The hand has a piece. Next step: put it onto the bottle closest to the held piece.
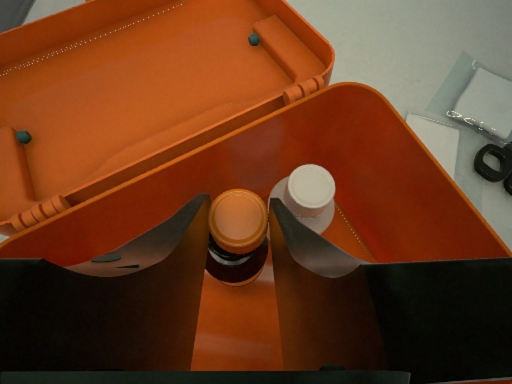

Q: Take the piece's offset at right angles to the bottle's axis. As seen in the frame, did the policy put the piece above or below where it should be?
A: Above

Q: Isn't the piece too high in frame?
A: Yes

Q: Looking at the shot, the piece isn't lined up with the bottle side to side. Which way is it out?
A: Right

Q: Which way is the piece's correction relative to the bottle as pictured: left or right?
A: Left

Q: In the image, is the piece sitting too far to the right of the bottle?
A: Yes
